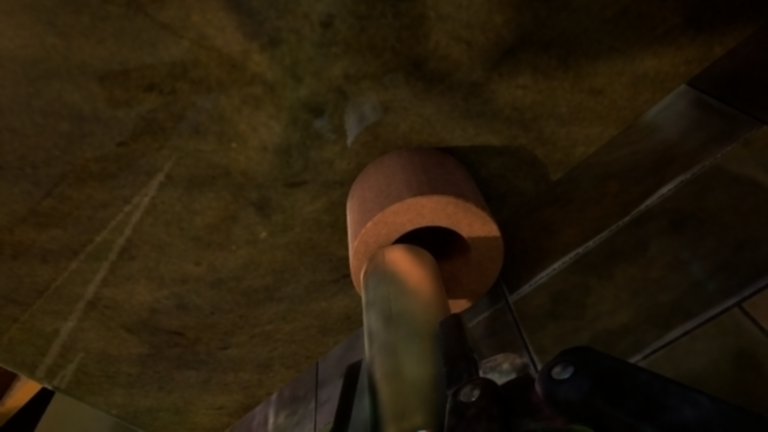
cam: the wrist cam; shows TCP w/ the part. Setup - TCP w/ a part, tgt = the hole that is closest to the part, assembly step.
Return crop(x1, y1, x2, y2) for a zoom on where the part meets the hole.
crop(170, 62, 540, 432)
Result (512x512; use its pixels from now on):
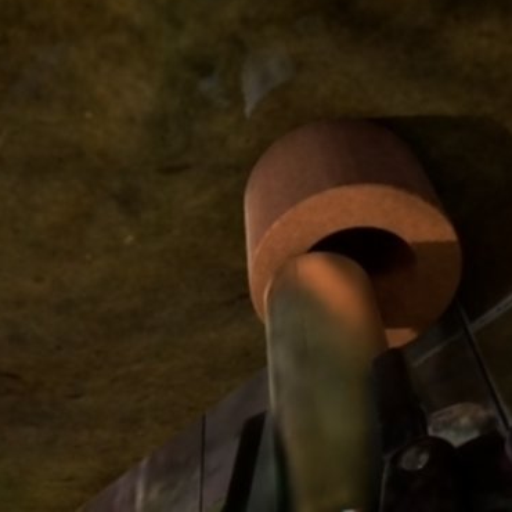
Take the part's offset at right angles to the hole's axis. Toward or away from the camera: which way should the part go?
Toward the camera
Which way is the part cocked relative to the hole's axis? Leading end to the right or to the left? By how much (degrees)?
right, 1 degree
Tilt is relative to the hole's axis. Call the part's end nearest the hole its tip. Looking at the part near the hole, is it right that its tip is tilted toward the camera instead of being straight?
No
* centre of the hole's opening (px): (357, 279)
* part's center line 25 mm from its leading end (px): (328, 358)
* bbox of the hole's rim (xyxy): [294, 226, 419, 327]
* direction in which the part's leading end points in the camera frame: [-0.07, -0.50, 0.86]
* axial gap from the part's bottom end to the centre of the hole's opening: 1.4 mm
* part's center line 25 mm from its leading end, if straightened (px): (330, 359)
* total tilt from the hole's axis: 2 degrees
